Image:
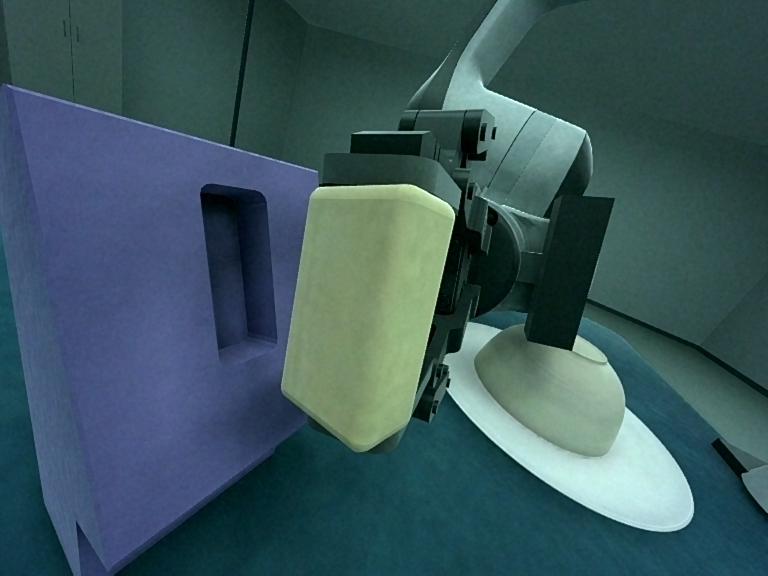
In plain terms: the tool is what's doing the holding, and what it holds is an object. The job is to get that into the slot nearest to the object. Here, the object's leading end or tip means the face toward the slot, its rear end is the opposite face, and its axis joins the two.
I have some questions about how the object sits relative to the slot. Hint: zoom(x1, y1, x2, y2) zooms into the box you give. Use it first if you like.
zoom(150, 30, 550, 430)
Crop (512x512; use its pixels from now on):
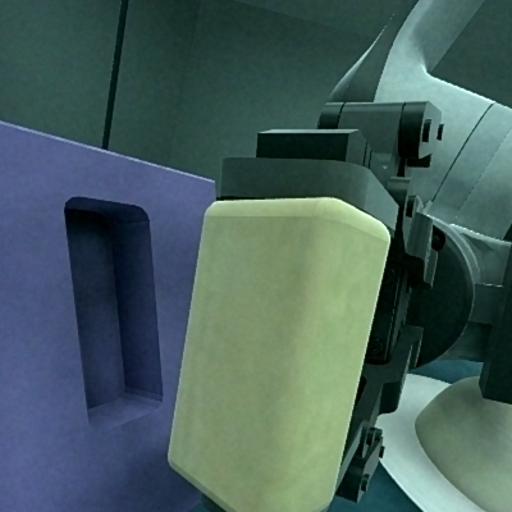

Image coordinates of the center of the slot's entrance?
(120, 316)

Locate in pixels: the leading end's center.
(218, 338)

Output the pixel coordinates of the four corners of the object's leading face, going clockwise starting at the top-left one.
(201, 198), (271, 222), (231, 444), (161, 465)

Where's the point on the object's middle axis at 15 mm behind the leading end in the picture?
(282, 364)

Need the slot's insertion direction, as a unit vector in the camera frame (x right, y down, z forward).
[-0.86, -0.08, 0.51]

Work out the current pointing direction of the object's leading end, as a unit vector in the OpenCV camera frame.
[-0.75, -0.24, 0.61]

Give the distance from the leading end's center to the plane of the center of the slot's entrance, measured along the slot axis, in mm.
26.8

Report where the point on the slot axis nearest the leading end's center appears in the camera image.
(217, 325)

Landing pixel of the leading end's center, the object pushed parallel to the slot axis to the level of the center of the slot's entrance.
(122, 327)

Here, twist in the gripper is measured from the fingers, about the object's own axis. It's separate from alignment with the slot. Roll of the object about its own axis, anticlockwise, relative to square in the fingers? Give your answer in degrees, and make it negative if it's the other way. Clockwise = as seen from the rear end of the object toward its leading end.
-6

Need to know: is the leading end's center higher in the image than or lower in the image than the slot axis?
lower

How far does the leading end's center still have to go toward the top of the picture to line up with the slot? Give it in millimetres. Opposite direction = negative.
+2.1

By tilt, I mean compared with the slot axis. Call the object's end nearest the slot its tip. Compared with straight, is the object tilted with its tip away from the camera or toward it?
It's tilted with its tip away from the camera.

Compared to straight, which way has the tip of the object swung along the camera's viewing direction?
Away from the camera

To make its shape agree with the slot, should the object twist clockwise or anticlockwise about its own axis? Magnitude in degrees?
8° anticlockwise

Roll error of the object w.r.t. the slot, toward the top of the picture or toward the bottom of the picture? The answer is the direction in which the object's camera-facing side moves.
up

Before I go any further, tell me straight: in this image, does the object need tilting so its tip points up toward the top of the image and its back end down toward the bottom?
No
